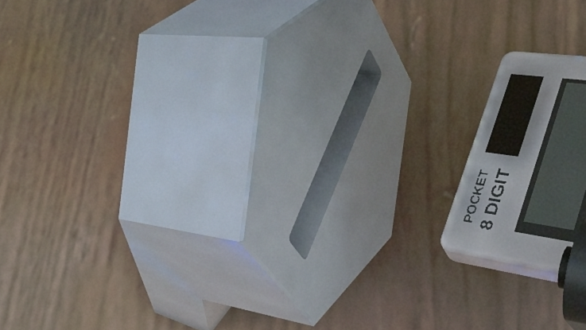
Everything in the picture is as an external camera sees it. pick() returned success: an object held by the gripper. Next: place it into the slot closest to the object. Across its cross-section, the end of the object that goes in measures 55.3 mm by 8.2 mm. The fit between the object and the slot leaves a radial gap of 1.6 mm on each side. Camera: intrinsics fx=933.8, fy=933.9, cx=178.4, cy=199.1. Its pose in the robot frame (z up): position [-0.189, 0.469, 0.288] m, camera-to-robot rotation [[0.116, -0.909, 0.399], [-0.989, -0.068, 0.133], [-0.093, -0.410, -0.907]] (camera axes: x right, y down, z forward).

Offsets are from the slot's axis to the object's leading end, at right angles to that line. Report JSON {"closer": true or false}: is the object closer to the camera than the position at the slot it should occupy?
{"closer": false}

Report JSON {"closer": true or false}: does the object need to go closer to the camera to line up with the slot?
{"closer": true}

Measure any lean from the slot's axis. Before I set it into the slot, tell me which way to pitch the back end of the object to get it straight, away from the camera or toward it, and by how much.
Toward the camera by 2°

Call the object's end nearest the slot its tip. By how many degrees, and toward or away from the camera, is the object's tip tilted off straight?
2 degrees, toward the camera.

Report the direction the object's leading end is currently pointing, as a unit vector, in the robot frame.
[0.28, 0.88, -0.39]

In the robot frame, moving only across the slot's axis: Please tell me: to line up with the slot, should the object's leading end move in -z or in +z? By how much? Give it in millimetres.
5 mm +z

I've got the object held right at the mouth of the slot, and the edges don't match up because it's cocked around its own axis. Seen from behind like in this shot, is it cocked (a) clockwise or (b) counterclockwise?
b

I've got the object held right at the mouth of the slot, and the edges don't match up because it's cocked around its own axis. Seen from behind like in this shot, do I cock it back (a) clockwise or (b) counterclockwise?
a

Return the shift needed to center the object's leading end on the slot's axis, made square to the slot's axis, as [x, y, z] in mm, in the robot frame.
[-6.2, 4.3, 4.9]

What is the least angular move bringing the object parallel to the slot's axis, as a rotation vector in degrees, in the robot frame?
[-2, 1, 0]

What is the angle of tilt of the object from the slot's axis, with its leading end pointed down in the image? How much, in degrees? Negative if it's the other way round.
-1

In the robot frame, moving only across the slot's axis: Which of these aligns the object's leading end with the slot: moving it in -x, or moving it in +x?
-x

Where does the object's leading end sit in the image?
(474,152)

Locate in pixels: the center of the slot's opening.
(337,151)

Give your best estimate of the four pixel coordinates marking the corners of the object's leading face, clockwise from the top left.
(503,50), (509,68), (444,259), (436,245)

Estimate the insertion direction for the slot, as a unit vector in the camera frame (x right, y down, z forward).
[-0.78, -0.13, 0.61]

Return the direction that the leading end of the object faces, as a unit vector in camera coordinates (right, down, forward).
[-0.80, -0.15, 0.58]

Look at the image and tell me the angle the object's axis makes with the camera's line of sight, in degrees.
71

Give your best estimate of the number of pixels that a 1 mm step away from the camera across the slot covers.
1.9

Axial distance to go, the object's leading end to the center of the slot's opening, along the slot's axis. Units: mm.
32 mm

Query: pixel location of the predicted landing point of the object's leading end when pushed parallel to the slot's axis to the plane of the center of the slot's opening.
(354,140)

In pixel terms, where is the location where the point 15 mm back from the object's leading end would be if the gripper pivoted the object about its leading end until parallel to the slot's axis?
(537,158)

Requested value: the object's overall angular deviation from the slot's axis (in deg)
2
